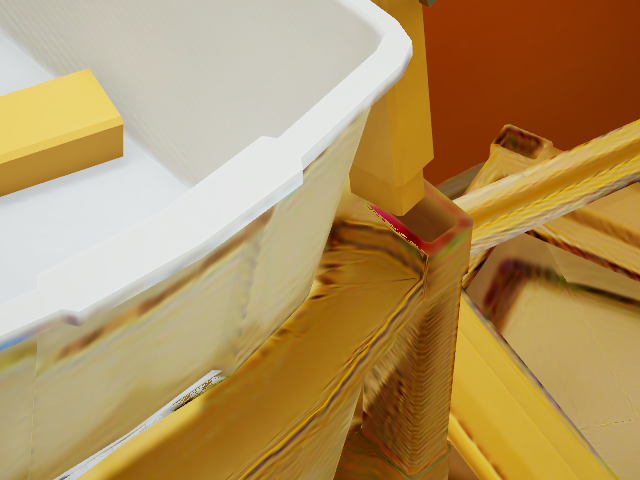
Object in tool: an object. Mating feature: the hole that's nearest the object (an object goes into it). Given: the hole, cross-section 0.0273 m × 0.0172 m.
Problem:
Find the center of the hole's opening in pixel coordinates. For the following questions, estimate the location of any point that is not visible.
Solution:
x=419, y=212
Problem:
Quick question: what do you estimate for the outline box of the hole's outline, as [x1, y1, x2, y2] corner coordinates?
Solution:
[378, 180, 461, 245]
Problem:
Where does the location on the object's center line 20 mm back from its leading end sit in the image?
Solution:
x=383, y=152
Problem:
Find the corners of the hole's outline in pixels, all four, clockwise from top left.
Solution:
x=378, y=203, x=411, y=180, x=461, y=221, x=428, y=245
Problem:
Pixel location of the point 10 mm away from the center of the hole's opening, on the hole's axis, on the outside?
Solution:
x=420, y=195
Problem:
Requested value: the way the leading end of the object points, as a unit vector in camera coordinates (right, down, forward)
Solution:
[0.09, 0.71, 0.70]
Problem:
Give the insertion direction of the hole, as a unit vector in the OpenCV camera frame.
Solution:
[-0.01, 0.64, 0.77]
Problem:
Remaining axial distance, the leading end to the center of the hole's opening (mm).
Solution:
4.9 mm
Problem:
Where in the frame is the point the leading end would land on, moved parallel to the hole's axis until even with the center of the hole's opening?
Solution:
x=386, y=200
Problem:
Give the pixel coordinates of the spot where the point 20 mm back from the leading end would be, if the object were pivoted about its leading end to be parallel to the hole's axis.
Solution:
x=389, y=156
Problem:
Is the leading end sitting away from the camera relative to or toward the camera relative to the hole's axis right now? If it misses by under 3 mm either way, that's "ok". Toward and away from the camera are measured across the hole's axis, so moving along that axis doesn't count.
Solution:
away
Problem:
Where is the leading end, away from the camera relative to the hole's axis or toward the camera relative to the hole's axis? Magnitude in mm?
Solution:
5.0 mm away
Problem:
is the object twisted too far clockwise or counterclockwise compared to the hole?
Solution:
counterclockwise
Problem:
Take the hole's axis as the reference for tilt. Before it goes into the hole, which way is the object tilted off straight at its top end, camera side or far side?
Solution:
Far side
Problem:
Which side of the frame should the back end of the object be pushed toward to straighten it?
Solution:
Right
